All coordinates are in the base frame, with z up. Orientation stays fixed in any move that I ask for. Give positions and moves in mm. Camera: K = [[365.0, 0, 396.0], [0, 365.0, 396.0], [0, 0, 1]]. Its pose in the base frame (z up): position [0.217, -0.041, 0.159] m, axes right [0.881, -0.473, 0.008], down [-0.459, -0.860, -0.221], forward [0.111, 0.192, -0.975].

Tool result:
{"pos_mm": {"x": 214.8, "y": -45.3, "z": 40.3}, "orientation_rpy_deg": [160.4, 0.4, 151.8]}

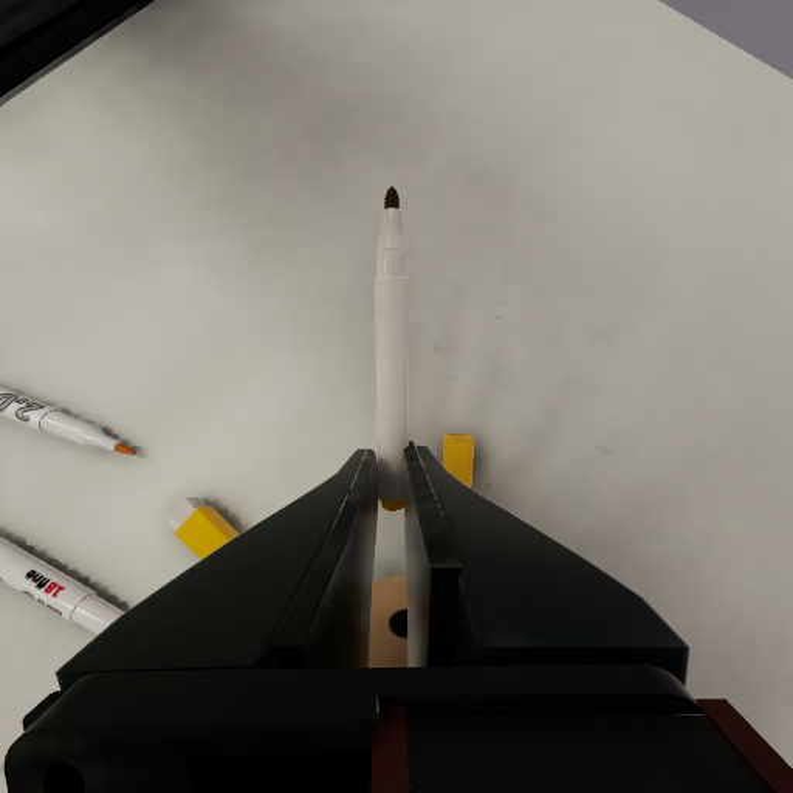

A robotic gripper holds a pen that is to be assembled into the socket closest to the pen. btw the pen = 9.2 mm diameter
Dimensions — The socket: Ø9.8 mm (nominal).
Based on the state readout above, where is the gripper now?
{"x": 214.8, "y": -45.3, "z": 40.3}

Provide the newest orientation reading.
[160.4, 0.4, 151.8]
